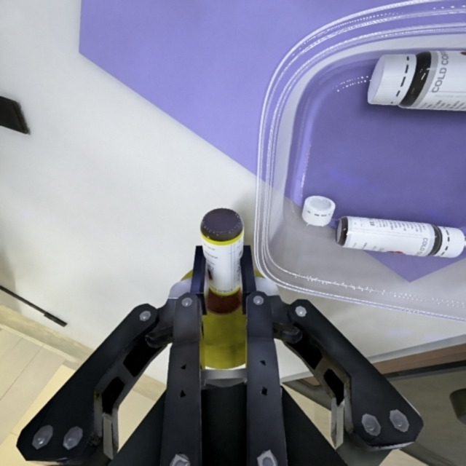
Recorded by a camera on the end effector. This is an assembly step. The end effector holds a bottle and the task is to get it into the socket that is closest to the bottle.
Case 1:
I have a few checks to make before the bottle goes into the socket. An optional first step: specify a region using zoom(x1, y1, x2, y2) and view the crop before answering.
zoom(130, 170, 310, 350)
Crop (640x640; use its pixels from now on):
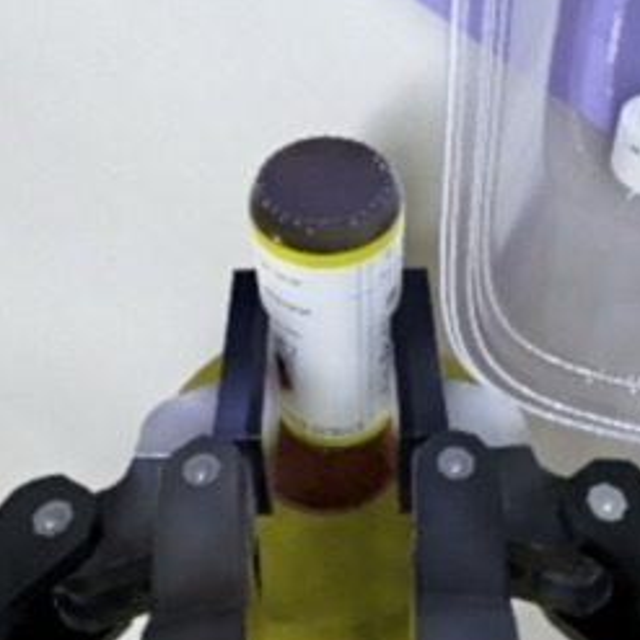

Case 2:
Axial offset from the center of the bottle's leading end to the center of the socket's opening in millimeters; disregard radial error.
6 mm

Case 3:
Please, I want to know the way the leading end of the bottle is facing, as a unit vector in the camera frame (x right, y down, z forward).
[0.00, 0.69, 0.72]

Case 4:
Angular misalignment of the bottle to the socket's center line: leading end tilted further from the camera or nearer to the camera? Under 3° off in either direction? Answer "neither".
Further

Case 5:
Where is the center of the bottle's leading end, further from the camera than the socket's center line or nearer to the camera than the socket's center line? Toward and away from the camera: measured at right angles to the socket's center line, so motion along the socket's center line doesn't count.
Further

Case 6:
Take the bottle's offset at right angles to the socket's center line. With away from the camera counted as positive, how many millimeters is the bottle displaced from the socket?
2 mm

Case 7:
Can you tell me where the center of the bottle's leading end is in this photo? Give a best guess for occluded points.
[337, 421]

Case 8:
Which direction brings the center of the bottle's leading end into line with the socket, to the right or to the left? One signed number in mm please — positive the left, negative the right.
2

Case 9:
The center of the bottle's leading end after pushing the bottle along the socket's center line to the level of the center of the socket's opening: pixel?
[338, 437]

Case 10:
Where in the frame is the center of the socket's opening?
[328, 446]

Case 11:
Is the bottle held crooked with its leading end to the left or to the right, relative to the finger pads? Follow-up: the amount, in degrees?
0.1° left

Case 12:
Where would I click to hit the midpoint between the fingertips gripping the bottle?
[333, 303]
